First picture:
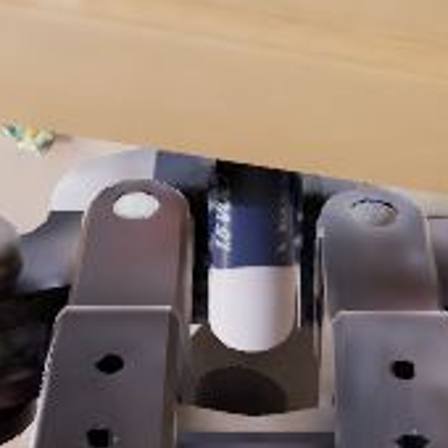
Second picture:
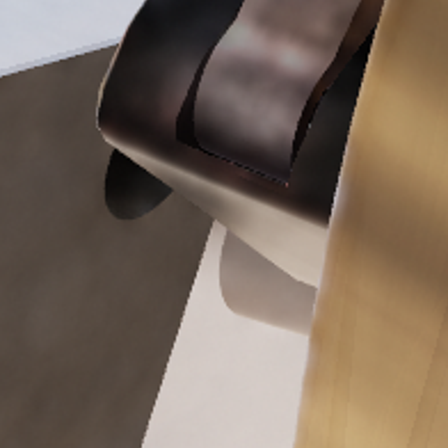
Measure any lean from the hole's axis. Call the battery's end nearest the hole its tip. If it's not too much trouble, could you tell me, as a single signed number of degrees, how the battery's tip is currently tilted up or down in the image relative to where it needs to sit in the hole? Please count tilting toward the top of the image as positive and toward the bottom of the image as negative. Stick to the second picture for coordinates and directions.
-12°
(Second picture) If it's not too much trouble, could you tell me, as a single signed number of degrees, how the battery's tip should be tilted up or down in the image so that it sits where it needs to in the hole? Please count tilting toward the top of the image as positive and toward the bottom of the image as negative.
+12°
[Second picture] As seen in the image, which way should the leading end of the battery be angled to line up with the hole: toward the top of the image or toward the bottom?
top
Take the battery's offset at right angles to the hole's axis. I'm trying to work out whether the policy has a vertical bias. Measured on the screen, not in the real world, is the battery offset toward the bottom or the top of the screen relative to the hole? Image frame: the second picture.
Bottom
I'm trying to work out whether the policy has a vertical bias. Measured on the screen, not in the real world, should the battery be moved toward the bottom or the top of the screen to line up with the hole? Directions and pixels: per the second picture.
Top
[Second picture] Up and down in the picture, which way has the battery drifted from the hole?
Down
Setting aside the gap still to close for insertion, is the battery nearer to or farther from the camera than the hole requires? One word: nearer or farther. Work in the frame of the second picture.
farther
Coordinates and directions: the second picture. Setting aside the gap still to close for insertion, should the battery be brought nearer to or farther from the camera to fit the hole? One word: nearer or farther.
nearer
